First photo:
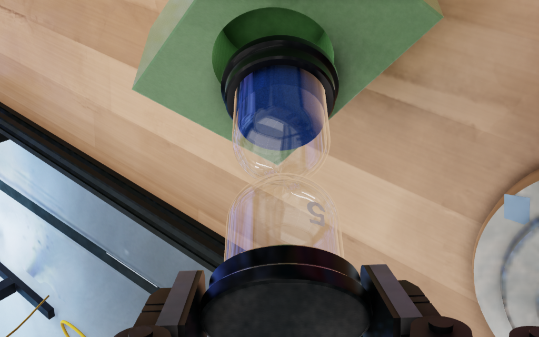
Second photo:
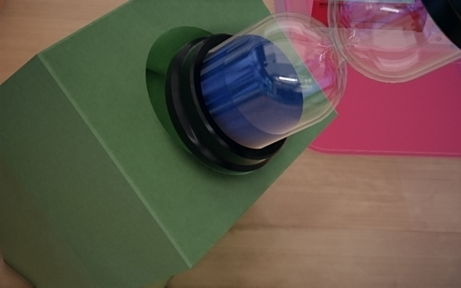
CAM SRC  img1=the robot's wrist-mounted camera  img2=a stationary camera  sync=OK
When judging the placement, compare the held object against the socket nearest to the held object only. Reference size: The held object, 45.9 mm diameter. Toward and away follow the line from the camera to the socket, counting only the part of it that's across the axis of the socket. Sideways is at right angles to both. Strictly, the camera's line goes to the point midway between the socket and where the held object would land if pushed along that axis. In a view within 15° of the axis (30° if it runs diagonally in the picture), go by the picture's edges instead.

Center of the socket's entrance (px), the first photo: x=272, y=62
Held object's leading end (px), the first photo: x=279, y=83
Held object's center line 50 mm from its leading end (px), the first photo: x=281, y=178
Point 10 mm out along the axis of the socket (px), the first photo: x=272, y=78
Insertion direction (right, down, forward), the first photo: [0.02, -0.73, 0.68]
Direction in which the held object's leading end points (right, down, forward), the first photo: [0.00, -0.74, 0.67]
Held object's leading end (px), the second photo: x=220, y=107
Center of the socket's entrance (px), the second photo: x=206, y=93
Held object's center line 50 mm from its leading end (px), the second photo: x=335, y=46
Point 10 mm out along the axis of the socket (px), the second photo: x=225, y=81
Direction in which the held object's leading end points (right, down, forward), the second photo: [-0.65, 0.31, 0.69]
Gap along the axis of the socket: 0.0051 m
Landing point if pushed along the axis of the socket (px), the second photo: x=210, y=113
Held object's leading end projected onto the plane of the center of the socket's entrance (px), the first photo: x=279, y=75

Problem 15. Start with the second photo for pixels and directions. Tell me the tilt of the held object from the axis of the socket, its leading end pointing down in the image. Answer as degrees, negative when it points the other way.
-1

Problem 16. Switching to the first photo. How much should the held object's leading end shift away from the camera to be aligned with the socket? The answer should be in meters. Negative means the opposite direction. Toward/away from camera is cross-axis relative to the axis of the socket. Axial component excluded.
-0.0064

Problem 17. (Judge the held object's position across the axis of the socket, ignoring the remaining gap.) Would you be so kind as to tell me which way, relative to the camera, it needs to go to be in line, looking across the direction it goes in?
Toward the camera
